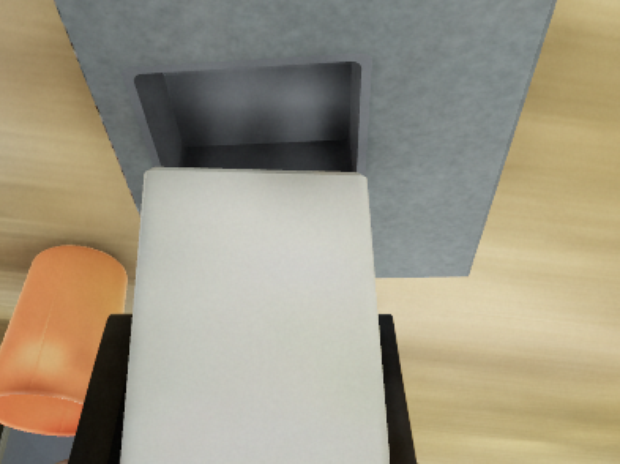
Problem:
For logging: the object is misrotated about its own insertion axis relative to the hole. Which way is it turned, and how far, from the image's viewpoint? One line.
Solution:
clockwise 9.1 degrees
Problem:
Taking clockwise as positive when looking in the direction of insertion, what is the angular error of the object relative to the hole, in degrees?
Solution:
9.1°
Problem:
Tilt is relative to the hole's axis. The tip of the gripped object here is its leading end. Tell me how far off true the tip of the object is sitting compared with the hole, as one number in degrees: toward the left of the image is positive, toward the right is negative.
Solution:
1.8°
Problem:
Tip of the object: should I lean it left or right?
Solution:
Right.
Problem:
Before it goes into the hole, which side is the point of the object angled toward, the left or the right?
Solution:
It's angled toward the left.
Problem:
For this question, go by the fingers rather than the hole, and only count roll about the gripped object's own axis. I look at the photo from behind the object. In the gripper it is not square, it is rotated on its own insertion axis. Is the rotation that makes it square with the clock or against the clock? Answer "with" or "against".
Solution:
against
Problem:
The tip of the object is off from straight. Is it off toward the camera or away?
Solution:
toward
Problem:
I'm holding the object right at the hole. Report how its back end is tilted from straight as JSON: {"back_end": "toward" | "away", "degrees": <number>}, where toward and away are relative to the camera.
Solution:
{"back_end": "away", "degrees": 15.7}
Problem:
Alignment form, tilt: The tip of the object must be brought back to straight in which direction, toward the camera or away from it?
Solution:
The tip must be brought back 15.7° away from the camera.
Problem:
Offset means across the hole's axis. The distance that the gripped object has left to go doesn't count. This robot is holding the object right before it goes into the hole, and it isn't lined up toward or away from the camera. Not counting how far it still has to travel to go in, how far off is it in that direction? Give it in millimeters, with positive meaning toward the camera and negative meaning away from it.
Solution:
+2.3 mm
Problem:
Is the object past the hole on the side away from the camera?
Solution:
No
